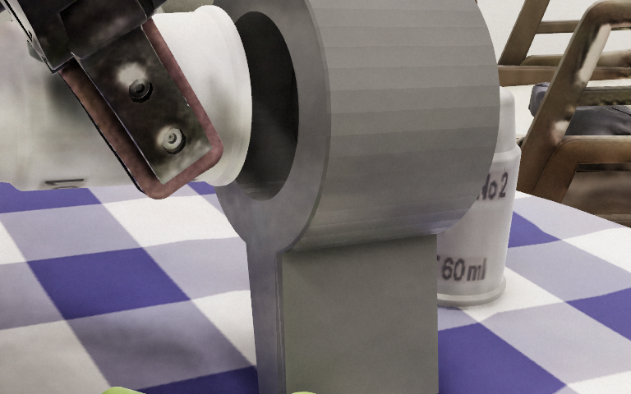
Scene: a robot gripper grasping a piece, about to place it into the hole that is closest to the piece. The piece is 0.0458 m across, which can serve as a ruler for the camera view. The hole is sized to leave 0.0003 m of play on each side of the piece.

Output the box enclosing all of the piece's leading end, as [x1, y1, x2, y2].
[185, 5, 252, 184]
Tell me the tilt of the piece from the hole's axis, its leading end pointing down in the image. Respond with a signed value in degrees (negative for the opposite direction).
-0.9
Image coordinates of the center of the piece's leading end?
[216, 96]
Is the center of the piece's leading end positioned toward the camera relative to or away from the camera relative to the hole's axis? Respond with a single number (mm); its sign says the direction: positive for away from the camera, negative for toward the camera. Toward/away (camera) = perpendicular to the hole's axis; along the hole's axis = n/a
14
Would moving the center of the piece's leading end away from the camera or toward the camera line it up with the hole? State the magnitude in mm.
Toward, 14 mm
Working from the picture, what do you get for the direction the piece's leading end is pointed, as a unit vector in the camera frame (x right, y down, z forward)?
[0.88, -0.10, 0.46]
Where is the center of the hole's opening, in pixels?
[254, 107]
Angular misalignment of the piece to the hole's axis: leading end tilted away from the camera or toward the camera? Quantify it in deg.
Toward, 1.4°
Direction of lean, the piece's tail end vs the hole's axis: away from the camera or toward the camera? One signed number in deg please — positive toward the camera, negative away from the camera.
-1.4
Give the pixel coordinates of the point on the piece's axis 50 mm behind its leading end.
[14, 107]
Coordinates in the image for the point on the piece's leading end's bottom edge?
[222, 185]
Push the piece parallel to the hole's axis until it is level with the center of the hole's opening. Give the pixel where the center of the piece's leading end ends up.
[231, 96]
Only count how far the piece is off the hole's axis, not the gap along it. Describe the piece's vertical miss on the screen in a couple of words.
Too far up
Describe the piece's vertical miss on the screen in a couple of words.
Too far up
